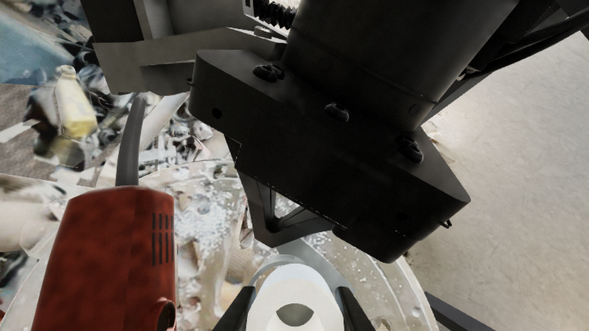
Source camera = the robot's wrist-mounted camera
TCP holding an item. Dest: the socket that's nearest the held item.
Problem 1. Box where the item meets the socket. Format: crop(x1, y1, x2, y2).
crop(220, 181, 370, 331)
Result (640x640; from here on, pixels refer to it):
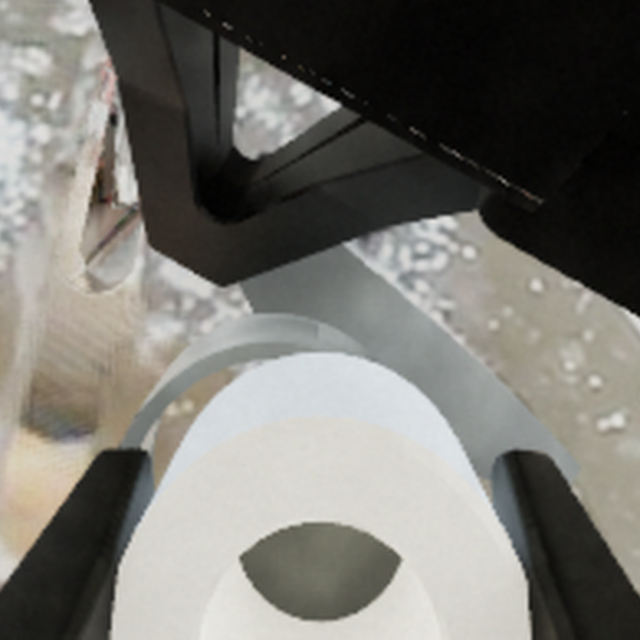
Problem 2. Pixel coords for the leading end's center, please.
(320, 518)
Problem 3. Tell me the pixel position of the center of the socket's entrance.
(269, 517)
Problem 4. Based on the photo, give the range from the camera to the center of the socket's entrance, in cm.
13.2 cm
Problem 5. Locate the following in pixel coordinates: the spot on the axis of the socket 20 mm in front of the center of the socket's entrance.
(259, 591)
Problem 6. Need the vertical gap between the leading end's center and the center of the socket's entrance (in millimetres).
9.4 mm
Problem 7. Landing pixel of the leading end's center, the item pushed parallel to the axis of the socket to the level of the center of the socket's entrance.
(320, 489)
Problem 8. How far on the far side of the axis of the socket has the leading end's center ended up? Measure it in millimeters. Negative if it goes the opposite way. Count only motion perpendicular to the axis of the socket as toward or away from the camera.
-3.4
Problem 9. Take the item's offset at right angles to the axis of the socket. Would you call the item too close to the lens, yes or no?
Yes
